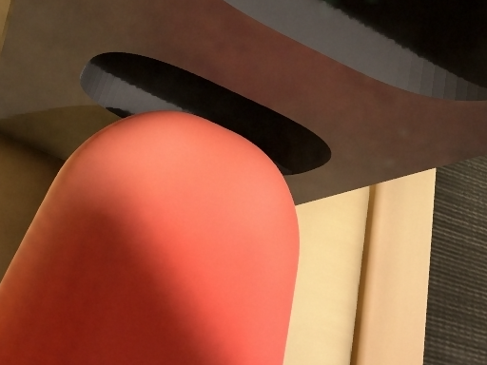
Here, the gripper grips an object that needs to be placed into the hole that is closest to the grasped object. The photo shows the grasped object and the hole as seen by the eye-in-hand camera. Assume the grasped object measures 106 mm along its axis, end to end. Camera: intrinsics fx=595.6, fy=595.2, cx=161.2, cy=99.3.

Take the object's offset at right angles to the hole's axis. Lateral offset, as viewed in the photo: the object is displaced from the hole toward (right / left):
Right
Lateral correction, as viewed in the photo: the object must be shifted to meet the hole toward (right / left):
Left
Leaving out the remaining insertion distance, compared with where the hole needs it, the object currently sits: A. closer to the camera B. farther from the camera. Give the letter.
A
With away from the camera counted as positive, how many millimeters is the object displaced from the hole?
-3 mm
